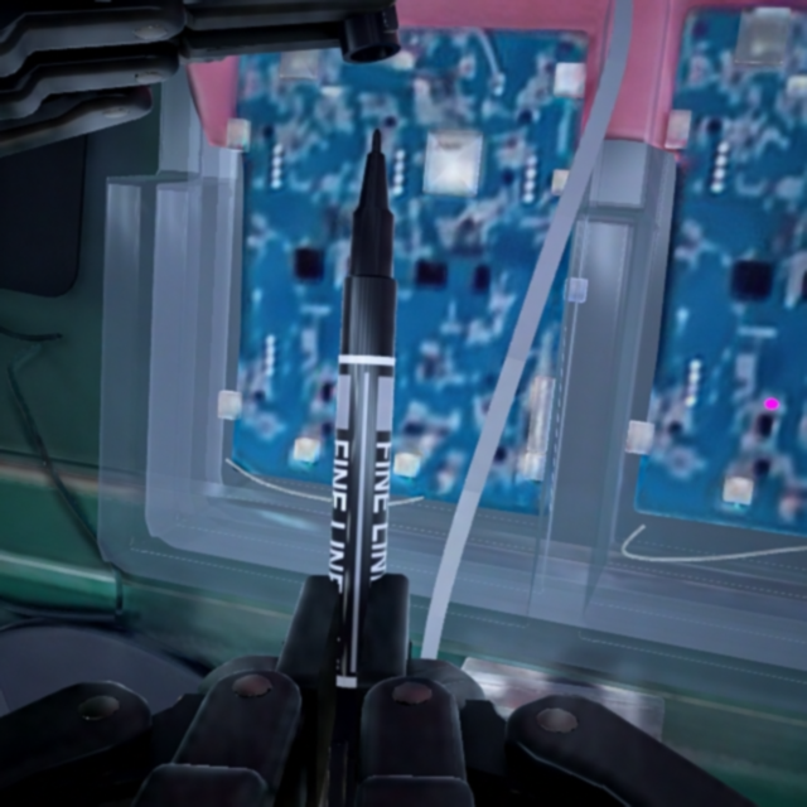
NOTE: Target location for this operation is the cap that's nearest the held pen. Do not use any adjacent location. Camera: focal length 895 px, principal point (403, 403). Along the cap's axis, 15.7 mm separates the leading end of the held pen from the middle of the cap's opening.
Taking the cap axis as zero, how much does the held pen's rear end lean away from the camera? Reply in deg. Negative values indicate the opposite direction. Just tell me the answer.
-4
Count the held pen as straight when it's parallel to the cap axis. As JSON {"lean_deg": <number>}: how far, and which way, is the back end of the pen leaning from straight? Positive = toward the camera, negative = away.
{"lean_deg": 4}
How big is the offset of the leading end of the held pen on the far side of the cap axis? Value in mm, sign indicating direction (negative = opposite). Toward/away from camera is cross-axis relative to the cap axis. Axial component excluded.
-8.8
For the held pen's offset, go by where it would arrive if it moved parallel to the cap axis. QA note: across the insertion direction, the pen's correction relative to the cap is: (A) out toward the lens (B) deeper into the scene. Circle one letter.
B
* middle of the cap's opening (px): (371, 53)
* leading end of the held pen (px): (377, 129)
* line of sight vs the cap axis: 73°
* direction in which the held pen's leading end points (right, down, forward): [0.05, -1.00, -0.02]
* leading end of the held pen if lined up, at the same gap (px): (385, 138)
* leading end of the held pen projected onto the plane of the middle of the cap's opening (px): (362, 38)
